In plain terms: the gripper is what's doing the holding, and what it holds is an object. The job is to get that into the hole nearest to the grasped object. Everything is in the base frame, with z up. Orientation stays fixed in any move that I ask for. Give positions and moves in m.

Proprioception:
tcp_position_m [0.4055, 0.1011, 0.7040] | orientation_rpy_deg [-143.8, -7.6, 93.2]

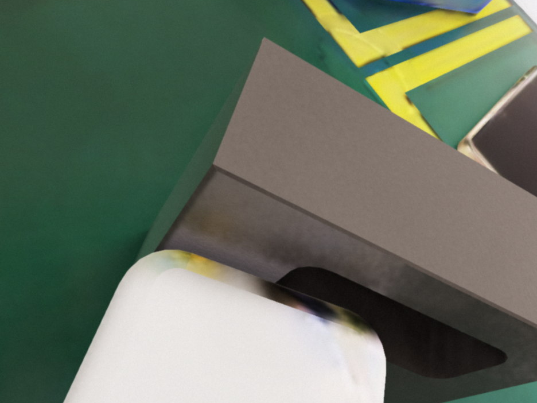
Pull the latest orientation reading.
[-143.8, -7.6, 93.2]

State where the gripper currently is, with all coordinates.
[0.4055, 0.1011, 0.7040]
